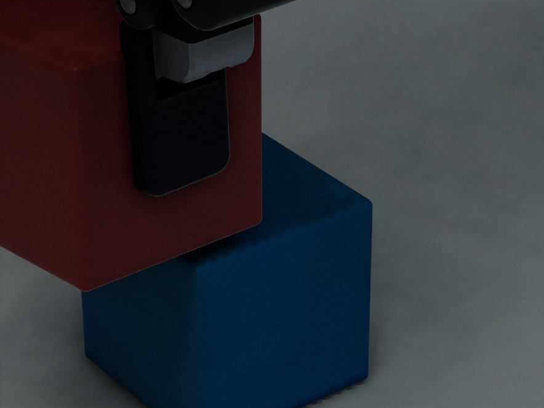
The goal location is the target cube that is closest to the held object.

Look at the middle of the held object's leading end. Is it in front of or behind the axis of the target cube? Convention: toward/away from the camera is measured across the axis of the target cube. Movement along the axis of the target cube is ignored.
in front
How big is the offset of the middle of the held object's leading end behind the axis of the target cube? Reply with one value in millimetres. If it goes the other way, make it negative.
-20.2
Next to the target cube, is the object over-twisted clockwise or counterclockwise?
counterclockwise
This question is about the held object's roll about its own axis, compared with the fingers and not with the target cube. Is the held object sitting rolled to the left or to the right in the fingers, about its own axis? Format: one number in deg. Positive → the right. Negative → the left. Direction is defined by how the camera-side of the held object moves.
2.3
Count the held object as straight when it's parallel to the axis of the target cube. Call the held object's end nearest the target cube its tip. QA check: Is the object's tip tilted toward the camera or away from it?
The tip is tilted 4.6° toward the camera.
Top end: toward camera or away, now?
away
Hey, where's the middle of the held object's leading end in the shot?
(104,222)
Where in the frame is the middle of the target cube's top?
(223,188)
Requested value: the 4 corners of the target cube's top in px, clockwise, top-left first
(71,177), (247,119), (376,200), (196,268)
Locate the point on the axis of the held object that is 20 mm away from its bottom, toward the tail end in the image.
(101,137)
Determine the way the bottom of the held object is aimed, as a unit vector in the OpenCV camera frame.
[-0.02, 0.91, 0.42]
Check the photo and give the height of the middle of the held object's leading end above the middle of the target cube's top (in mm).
3.8 mm
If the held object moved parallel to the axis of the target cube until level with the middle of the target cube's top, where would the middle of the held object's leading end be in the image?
(105,237)
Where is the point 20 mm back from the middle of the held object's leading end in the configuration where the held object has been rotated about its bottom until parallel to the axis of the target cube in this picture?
(100,140)
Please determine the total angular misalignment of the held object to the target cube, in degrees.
4.6°
